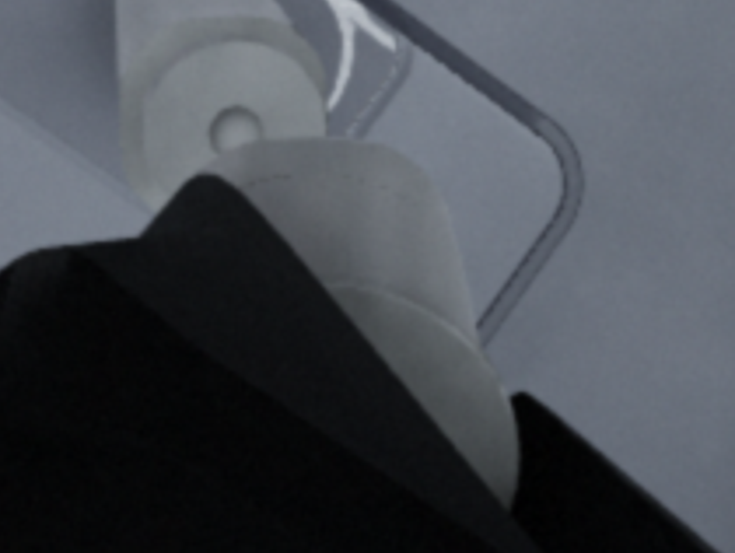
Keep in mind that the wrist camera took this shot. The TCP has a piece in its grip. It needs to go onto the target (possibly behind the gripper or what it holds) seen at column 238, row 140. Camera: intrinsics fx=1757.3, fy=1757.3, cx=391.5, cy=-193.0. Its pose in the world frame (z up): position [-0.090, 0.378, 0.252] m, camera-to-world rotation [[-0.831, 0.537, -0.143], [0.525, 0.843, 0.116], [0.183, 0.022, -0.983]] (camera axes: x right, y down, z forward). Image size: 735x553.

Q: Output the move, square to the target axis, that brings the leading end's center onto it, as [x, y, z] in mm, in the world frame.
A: [0.5, -2.2, 0.0]

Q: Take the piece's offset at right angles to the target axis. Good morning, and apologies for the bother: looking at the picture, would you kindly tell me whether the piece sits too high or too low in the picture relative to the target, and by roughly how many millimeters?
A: Too low, by 1.6 mm

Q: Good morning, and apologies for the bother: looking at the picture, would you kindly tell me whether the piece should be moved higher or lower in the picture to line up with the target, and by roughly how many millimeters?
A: Higher, by 1.6 mm

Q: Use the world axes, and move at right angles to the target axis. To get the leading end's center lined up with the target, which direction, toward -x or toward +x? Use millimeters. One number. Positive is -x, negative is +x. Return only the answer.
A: -0.5

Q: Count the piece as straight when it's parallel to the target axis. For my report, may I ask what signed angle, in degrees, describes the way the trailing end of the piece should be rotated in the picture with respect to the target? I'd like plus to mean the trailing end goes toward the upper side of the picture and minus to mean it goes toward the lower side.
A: +13°

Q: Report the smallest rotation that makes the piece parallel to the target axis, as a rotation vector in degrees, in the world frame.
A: [7, -13, 0]

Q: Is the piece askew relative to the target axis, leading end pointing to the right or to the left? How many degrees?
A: right, 7°

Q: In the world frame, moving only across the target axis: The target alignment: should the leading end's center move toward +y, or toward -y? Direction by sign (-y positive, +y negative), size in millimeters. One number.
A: 2.2
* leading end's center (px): [309, 268]
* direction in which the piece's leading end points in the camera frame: [-0.06, -0.25, 0.97]
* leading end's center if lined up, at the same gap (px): [289, 249]
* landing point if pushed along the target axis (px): [254, 155]
